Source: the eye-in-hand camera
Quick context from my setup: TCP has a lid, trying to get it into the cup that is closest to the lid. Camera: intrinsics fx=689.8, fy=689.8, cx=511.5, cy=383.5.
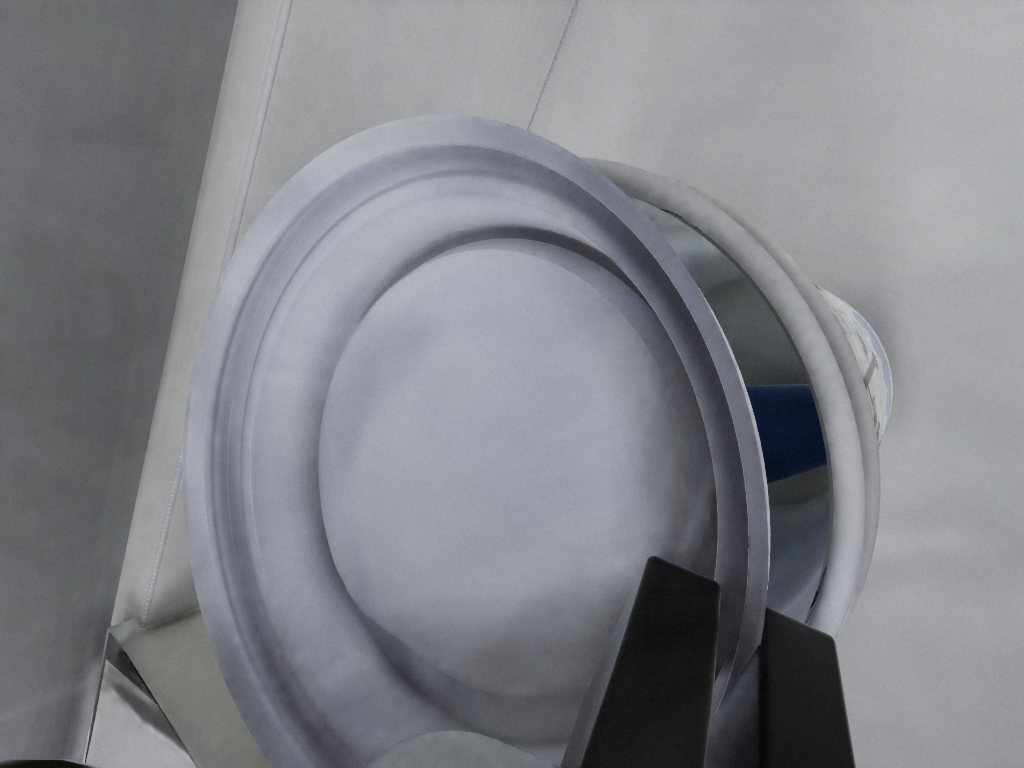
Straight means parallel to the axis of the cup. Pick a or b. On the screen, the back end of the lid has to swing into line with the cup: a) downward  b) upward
a
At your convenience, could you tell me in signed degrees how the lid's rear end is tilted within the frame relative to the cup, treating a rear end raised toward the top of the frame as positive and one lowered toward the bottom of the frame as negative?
+4°
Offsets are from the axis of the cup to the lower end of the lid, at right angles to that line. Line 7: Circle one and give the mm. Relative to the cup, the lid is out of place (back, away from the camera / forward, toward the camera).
Back, away from the camera, 4.1 mm
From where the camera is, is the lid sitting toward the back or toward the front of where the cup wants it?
back
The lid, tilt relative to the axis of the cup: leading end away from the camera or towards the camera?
Away
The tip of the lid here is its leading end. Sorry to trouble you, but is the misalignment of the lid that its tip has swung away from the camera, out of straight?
Yes
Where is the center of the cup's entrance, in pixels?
(534, 465)
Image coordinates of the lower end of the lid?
(485, 480)
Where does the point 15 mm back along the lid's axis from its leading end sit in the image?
(412, 494)
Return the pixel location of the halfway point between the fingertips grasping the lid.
(698, 672)
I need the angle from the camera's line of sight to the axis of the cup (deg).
37
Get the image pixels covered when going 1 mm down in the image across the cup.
6.7
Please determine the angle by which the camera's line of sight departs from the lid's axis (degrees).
39
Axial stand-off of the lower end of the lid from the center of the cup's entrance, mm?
7.2 mm
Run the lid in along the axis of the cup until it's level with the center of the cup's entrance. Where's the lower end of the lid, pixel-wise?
(514, 470)
